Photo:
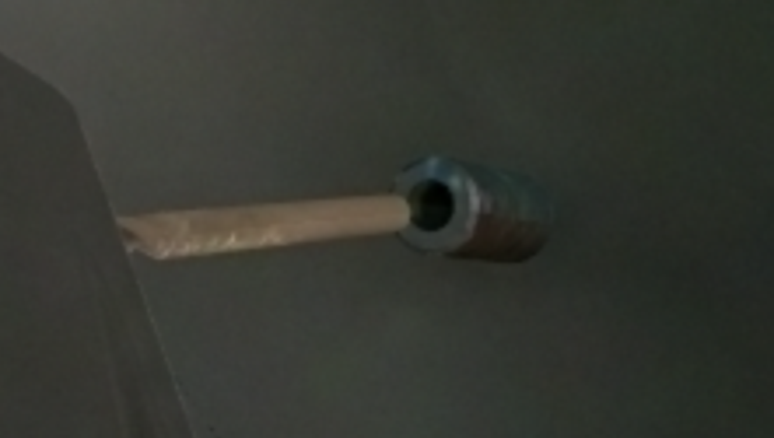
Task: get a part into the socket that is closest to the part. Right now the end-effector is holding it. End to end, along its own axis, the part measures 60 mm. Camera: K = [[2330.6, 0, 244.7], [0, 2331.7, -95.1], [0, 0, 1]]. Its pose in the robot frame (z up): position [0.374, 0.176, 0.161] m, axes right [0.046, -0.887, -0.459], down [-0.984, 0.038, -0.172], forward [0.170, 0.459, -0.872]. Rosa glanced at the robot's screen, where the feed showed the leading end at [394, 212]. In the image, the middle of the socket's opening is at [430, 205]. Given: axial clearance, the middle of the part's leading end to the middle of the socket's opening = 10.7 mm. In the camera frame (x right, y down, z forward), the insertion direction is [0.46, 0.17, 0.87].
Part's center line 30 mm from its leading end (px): [155, 237]
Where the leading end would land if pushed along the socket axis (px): [461, 222]
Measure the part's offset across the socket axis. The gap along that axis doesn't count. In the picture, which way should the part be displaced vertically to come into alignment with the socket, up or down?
Up
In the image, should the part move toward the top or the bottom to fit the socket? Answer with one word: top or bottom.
top
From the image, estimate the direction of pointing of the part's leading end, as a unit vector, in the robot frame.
[0.10, 0.01, -1.00]
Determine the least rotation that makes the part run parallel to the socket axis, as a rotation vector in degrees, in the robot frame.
[-1, 6, 0]
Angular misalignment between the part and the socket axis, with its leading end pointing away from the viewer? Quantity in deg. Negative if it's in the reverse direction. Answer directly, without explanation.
1
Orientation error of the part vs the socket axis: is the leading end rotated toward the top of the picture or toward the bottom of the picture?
Up
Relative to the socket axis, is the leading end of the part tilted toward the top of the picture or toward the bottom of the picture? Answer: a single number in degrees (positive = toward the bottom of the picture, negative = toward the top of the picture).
-5
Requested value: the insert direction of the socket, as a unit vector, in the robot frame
[0.00, 0.00, -1.00]
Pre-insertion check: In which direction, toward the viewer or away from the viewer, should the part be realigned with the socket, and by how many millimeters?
Away from the viewer, 2 mm
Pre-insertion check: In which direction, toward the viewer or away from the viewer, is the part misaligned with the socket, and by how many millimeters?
Toward the viewer, 2 mm
